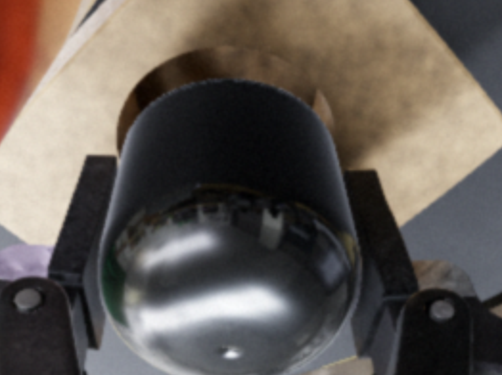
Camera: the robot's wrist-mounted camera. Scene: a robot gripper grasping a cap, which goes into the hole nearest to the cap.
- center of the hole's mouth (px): (225, 147)
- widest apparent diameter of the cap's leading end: 215 px
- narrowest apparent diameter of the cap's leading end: 169 px
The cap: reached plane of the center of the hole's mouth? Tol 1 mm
no
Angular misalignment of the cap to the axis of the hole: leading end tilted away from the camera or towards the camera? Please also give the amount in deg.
towards, 1°
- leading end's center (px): (229, 172)
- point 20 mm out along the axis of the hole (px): (226, 197)
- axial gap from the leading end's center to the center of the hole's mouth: 5.3 mm
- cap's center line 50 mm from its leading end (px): (229, 341)
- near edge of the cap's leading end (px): (228, 77)
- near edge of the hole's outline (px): (224, 46)
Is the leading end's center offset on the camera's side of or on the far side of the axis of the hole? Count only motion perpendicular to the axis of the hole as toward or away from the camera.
far side
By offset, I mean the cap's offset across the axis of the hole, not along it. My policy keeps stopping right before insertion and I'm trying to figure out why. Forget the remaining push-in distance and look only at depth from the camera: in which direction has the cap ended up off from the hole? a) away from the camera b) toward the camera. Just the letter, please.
a
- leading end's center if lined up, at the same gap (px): (226, 159)
